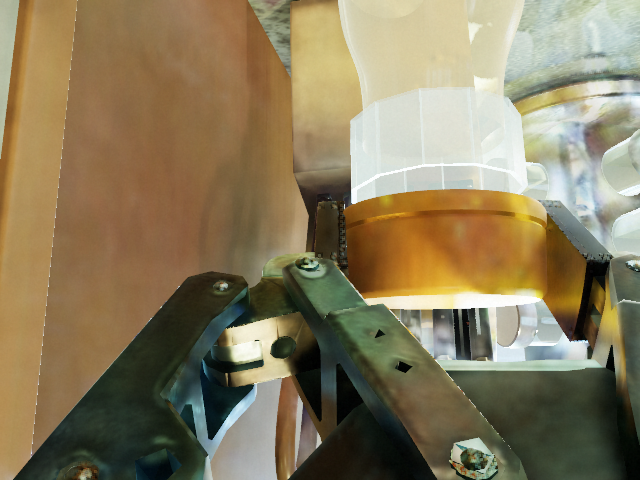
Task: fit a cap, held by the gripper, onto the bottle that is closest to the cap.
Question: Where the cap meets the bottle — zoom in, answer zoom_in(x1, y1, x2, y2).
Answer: zoom_in(260, 30, 580, 350)
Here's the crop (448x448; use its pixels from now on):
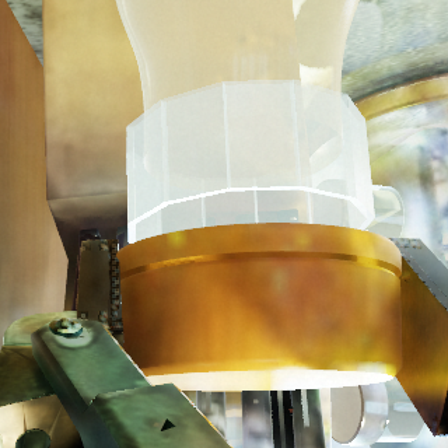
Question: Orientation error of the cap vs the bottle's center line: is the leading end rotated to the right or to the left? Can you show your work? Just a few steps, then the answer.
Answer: Leading end at (250, 258)
20 mm back along its center line: (253, 362)
If it were straight, that would be at (257, 361)
The difference has a component of 3.7 px to the left
At about 5.45 px/mm, that's 3.7 / 5.45 = 0.7 mm
Its rear end leans asin(0.7 / 20) = 2° that way, so its leading end points to the right
=> Right
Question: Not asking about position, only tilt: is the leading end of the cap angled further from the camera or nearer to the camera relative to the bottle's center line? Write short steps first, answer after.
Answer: Leading end at (250, 258)
20 mm back along its center line: (253, 362)
If it were straight, that would be at (257, 361)
The difference has a component of 1.0 px further from the camera
At about 0.88 px/mm, that's 1.0 / 0.88 = 1.1 mm
Its rear end leans asin(1.1 / 20) = 3° that way, so its leading end points nearer to the camera
=> Nearer
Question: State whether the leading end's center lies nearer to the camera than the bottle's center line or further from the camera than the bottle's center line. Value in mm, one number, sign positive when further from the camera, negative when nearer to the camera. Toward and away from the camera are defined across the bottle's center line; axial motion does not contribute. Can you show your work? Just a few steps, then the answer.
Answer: Leading end at (250, 258), bottle at (246, 231)
Gap along the axis ≈ 6.6 mm
Pushed straight on, it lands at (248, 226)
Its miss has a component of 5.2 px nearer to the camera
Scale that way ≈ 1.61 px/mm
Offset = 5.2 / 1.61 = 3.2 mm
=> -3.2
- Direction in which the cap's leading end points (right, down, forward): [0.01, -0.98, 0.19]
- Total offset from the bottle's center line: 3.3 mm
